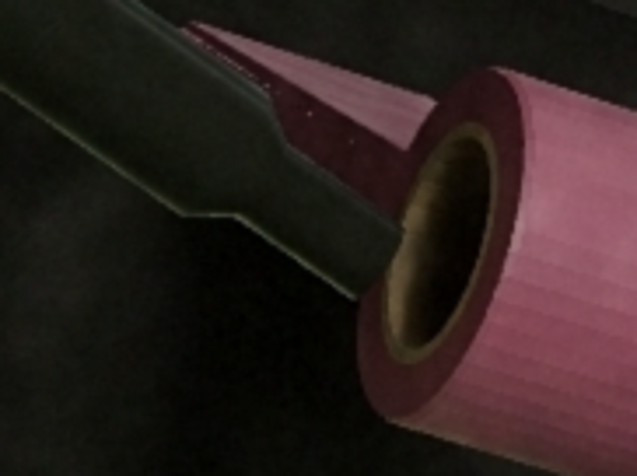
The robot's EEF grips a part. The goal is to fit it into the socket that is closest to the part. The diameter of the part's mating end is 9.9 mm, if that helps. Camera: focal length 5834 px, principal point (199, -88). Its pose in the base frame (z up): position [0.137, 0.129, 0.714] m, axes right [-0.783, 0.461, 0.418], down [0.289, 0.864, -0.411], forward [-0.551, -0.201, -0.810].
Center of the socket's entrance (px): (439, 242)
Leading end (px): (378, 262)
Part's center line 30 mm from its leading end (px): (20, 9)
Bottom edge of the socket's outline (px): (405, 349)
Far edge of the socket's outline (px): (400, 231)
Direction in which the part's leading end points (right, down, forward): [0.80, 0.57, 0.19]
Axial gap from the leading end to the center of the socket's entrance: 3 mm
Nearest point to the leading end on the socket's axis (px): (405, 232)
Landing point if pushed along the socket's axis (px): (411, 272)

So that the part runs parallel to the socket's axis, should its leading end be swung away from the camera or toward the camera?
Away

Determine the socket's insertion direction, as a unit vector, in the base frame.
[-0.79, 0.61, 0.00]

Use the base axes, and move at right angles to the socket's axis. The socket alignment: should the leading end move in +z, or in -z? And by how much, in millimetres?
+z, 4 mm

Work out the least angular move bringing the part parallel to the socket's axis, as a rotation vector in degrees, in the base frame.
[2, 3, 18]

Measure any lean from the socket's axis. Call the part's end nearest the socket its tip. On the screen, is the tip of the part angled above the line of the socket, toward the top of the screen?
No

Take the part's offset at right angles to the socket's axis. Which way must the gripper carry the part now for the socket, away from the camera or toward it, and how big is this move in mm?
Toward the camera, 3 mm.

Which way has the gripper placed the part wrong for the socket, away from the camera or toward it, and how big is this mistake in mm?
Away from the camera, 3 mm.
